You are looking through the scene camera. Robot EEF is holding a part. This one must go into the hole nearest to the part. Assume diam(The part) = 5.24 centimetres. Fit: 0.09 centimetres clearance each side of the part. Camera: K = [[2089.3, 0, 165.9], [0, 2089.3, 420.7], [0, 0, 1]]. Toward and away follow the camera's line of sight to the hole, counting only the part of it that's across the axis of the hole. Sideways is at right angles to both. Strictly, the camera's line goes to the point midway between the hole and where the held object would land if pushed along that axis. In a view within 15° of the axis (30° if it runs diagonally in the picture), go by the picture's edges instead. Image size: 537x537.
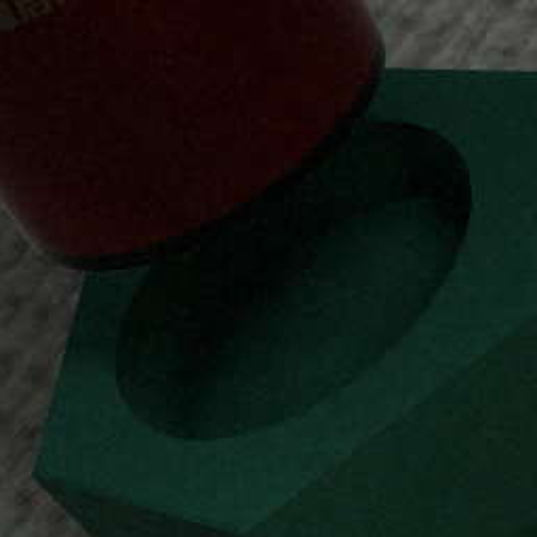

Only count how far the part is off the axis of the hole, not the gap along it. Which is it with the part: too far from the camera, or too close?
Too far from the camera, 9.2 mm.
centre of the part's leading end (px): (201, 134)
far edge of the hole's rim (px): (220, 190)
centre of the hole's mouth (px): (285, 274)
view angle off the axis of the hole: 57°
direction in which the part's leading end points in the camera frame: [0.48, 0.68, 0.56]
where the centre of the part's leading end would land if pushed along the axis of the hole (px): (279, 231)
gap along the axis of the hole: 0.0189 m
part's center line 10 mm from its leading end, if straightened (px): (158, 79)
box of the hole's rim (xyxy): [115, 120, 471, 439]
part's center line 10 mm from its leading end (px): (164, 73)
